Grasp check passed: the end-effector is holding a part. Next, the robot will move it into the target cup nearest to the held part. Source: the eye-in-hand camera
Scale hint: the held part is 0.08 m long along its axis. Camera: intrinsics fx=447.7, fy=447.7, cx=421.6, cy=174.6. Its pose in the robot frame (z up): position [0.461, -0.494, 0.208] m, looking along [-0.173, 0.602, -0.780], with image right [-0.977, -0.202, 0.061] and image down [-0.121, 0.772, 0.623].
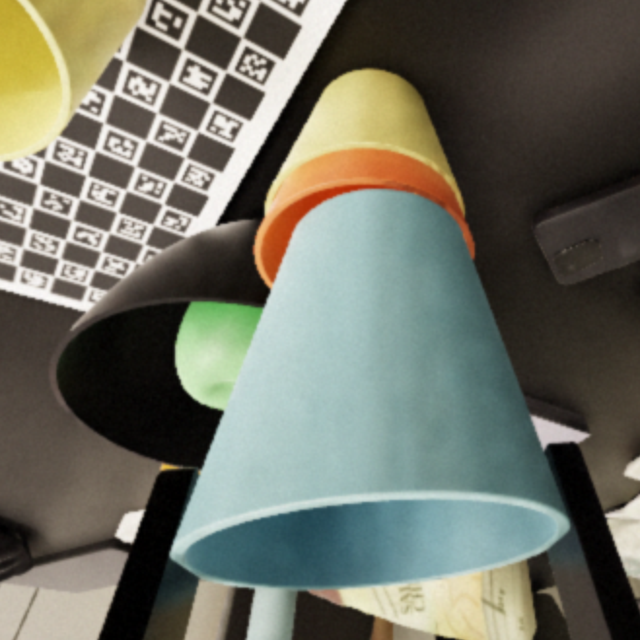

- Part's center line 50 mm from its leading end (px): [378, 400]

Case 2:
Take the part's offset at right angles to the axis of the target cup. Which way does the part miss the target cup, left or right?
right

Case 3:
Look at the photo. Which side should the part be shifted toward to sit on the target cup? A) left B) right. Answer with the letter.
A
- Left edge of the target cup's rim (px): [261, 261]

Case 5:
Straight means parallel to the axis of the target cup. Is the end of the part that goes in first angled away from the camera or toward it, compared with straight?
toward

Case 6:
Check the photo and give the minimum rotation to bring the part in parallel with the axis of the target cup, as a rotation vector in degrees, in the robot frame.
[2, 1, 0]
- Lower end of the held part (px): [379, 248]
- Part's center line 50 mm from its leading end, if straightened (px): [376, 398]
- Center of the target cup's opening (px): [366, 262]

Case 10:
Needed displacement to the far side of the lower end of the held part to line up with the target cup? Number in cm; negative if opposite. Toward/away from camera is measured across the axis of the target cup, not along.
1.13

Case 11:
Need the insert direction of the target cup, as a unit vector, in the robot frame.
[0.00, 0.00, -1.00]

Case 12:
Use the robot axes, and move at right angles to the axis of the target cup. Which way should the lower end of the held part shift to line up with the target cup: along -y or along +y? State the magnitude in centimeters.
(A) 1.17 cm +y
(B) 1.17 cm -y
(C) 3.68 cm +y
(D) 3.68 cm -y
A
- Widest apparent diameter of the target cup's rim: 205 px
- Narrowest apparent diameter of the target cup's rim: 135 px
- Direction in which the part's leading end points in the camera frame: [-0.07, -0.65, 0.76]
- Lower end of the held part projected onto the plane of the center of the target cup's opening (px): [379, 241]
